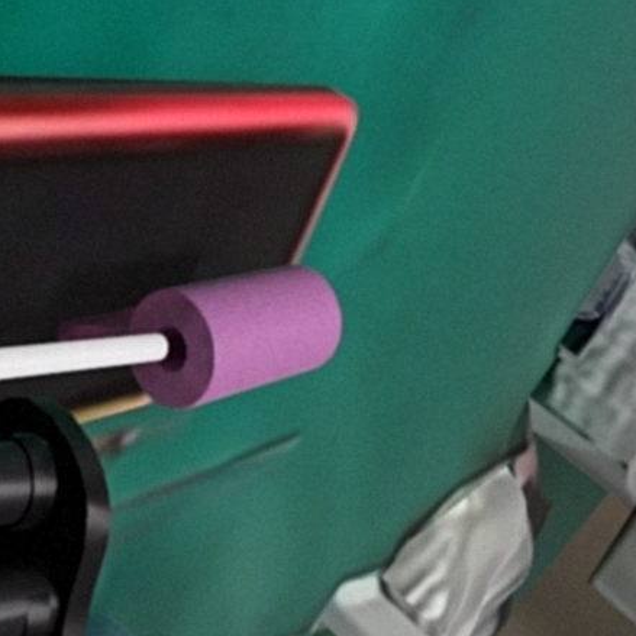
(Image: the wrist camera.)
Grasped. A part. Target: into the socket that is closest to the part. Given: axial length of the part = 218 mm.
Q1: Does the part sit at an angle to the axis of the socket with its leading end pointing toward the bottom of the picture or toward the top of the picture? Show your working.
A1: Leading end at [160, 346]
30 mm back along its center line: [41, 359]
If it were straight, that would be at [41, 376]
The difference has a component of 16.4 px toward the top of the picture
At about 6.13 px/mm, that's 16.4 / 6.13 = 2.7 mm
Its rear end leans asin(2.7 / 30) = 5° that way, so its leading end points toward the bottom of the picture
=> Down

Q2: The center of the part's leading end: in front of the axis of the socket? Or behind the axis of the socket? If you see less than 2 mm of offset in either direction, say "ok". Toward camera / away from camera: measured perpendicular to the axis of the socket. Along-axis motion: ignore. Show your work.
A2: Leading end at [160, 346], socket at [169, 349]
Gap along the axis ≈ 2.2 mm
Pushed straight in, it lands at [167, 344]
Its miss has a component of 0.9 px away from the viewer
Scale that way ≈ 3.95 px/mm
Offset = 0.9 / 3.95 = 0.2 mm
=> ok
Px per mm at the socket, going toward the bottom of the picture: 5.5
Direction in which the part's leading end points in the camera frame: [0.63, 0.12, 0.77]
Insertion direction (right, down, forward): [0.63, 0.03, 0.78]
